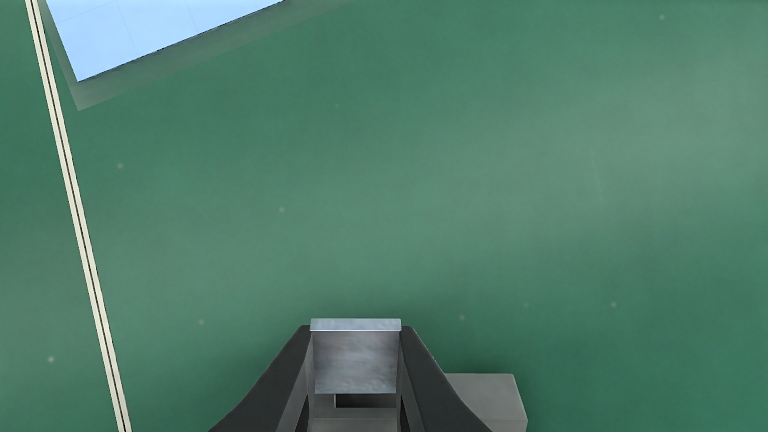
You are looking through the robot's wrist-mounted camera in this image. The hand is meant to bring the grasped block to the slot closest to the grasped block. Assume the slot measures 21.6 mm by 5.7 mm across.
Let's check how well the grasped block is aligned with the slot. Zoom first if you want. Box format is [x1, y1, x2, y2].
[180, 162, 450, 432]
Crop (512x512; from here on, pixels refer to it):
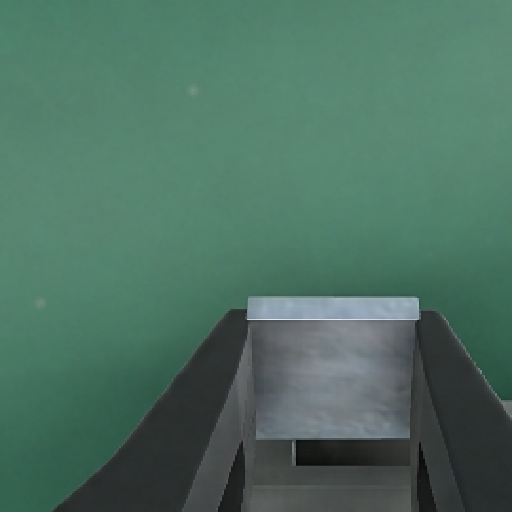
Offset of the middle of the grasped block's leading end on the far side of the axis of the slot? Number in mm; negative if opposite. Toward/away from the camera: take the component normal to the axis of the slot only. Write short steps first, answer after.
Leading end at x=333, y=426, slot at x=374, y=448
Gap along the axis ≈ 7.0 mm
Pushed straight in, it lands at x=334, y=465
Its miss has a component of 16.7 px toward the camera
Scale that way ≈ 6.22 px/mm
Offset = 16.7 / 6.22 = 2.7 mm
Answer: -2.7
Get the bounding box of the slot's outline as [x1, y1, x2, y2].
[290, 431, 457, 466]
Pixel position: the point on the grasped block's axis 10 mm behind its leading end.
x=333, y=369
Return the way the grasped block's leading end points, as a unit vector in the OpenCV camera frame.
[-0.03, 0.86, 0.50]
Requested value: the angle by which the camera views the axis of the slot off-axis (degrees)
41°
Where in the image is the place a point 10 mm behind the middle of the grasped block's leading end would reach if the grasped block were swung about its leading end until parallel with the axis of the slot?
x=332, y=367
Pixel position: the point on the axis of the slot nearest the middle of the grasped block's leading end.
x=375, y=409
